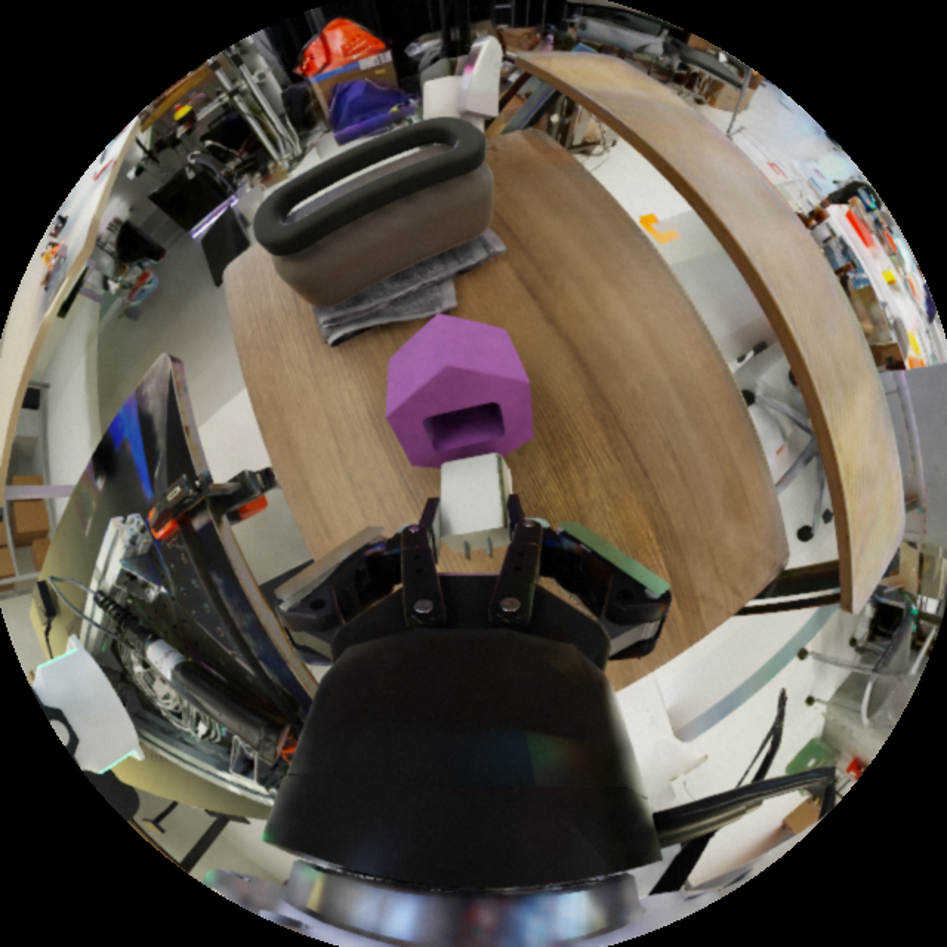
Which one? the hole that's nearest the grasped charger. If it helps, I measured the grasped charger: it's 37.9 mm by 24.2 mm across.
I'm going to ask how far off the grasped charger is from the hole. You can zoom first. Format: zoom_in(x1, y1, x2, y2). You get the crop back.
zoom_in(340, 370, 600, 630)
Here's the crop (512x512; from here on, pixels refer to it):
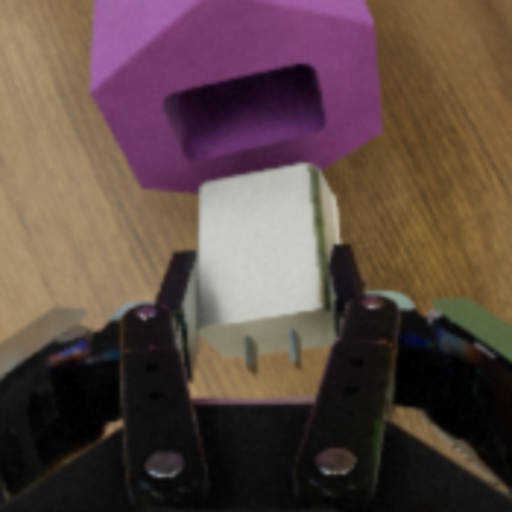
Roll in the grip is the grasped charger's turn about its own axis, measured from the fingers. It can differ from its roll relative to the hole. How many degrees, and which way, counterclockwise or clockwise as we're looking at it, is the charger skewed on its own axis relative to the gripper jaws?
17 degrees counterclockwise
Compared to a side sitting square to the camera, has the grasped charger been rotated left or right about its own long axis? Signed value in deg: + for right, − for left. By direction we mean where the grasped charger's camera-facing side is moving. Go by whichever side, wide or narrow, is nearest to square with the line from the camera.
-18
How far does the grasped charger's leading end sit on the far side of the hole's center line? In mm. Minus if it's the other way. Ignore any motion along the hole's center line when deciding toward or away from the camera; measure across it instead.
29
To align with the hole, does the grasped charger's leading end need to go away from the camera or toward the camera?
Toward
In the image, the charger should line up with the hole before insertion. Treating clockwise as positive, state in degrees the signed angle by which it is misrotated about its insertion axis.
-9°
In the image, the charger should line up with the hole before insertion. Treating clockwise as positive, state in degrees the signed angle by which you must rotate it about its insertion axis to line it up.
+9°
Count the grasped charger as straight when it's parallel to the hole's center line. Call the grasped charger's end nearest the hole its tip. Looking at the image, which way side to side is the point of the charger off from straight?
Right
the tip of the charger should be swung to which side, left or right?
left
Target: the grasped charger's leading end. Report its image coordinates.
(268, 193)
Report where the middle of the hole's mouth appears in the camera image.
(247, 113)
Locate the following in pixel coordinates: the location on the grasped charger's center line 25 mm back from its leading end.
(270, 263)
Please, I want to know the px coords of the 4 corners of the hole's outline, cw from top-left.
(158, 97), (315, 58), (327, 130), (187, 163)
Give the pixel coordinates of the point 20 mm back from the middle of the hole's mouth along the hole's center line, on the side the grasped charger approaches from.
(257, 168)
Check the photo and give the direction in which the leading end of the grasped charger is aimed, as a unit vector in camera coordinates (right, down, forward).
[-0.01, -0.80, 0.59]
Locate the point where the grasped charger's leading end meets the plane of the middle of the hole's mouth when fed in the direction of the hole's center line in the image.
(264, 175)
